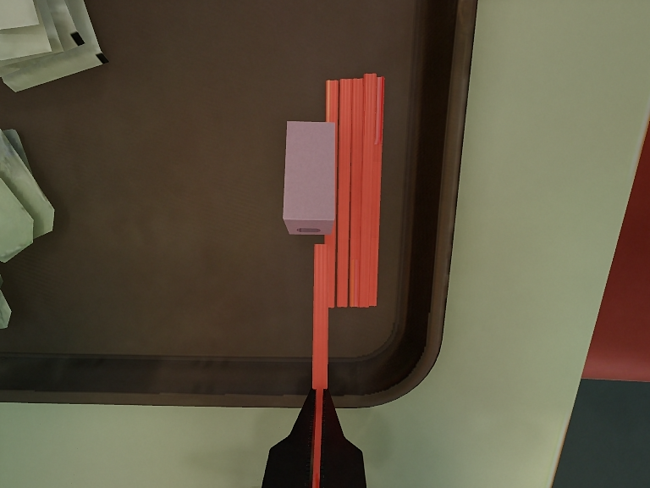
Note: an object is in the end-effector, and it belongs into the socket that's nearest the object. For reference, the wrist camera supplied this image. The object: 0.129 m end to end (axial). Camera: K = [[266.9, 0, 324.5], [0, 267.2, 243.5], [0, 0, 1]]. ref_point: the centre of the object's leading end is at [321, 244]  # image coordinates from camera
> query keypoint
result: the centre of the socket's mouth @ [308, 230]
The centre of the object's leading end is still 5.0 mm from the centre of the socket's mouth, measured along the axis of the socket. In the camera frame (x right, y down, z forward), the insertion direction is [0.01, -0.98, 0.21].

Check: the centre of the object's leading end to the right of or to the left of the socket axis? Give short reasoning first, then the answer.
Leading end at [321, 244], socket at [308, 230]
Gap along the axis ≈ 5.0 mm
Pushed straight in, it lands at [321, 234]
Its miss has a component of 13.2 px right
Scale that way ≈ 2.19 px/mm
Offset = 13.2 / 2.19 = 6.0 mm
=> right
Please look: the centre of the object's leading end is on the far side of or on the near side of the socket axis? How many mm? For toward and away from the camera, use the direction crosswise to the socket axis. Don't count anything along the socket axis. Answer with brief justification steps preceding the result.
Leading end at [321, 244], socket at [308, 230]
Gap along the axis ≈ 5.0 mm
Pushed straight in, it lands at [321, 234]
Its miss has a component of 3.6 px to the far side
Scale that way ≈ 0.55 px/mm
Offset = 3.6 / 0.55 = 6.5 mm
=> far side, 6.5 mm
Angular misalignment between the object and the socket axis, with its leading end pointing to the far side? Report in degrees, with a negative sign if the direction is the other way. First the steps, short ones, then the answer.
If it were straight, the object would be seen about 78° from end-on
It's seen about 83° from end-on
Its tail end leans 83 - 78 = 5° to the far side, so its leading end points to the near side
=> -5
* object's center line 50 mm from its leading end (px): [320, 356]
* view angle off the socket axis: 75 deg
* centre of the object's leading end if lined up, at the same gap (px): [308, 241]
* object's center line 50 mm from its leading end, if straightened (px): [320, 359]
